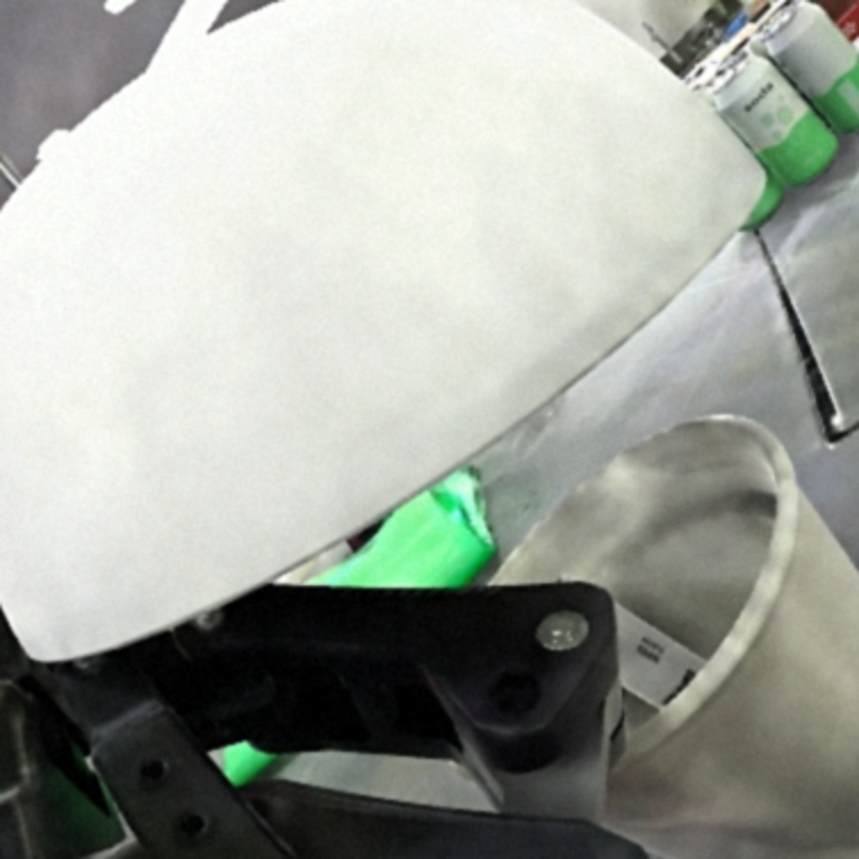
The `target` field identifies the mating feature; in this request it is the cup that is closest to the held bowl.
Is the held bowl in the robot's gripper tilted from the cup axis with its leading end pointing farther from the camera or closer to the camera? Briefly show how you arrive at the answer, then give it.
If it were straight, the held bowl would be seen about 83° from end-on
It's seen about 84° from end-on
Its back end leans 84 - 83 = 1° farther from the camera, so its leading end points closer to the camera
Answer: Closer
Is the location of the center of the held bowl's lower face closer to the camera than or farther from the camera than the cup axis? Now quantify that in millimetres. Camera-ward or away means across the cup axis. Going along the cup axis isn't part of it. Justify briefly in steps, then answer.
Leading end at (390, 404), cup at (593, 585)
Gap along the axis ≈ 53.1 mm
Pushed straight on, it lands at (564, 559)
Its miss has a component of 39.4 px farther from the camera
Scale that way ≈ 2.15 px/mm
Offset = 39.4 / 2.15 = 18.3 mm
Answer: 18.3 mm farther
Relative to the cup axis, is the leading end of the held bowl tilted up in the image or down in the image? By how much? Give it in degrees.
14 degrees down
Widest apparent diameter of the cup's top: 464 px
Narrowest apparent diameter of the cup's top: 231 px
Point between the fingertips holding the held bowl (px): (32, 595)
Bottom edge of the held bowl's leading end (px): (68, 603)
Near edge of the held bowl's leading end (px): (469, 465)
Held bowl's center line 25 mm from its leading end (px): (324, 303)
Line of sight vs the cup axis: 60 degrees
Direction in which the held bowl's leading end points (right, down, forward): [0.55, 0.83, -0.06]
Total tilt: 14 degrees
